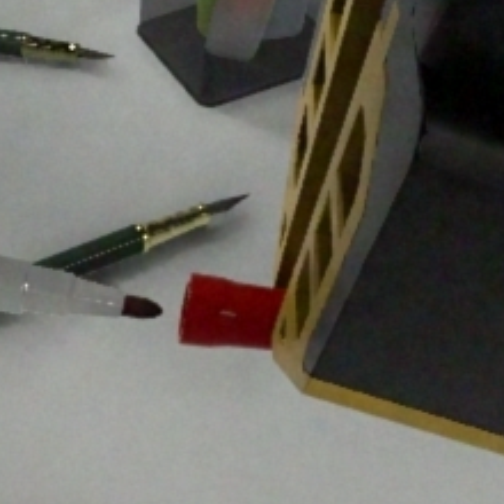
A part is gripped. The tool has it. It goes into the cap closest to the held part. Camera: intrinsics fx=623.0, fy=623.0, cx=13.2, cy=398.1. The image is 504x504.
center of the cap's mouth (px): (183, 308)
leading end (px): (162, 311)
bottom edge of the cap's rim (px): (179, 335)
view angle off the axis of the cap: 86°
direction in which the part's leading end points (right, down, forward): [0.98, 0.19, -0.07]
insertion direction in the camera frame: [0.97, 0.16, -0.17]
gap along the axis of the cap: 0.35 cm
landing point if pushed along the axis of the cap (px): (179, 314)
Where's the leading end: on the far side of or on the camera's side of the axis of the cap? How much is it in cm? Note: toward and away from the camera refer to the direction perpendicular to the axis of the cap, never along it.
Hard to tell from this view: somewhere between 0.60 cm to the camera's side and 2.10 cm to the far side. I'd look again from closer, or from another side.
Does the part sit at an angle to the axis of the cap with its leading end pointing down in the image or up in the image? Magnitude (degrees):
down, 3°
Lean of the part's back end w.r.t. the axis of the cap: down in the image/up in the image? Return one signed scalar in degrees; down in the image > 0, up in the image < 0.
-3
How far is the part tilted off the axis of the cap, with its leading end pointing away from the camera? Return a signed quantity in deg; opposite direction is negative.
5
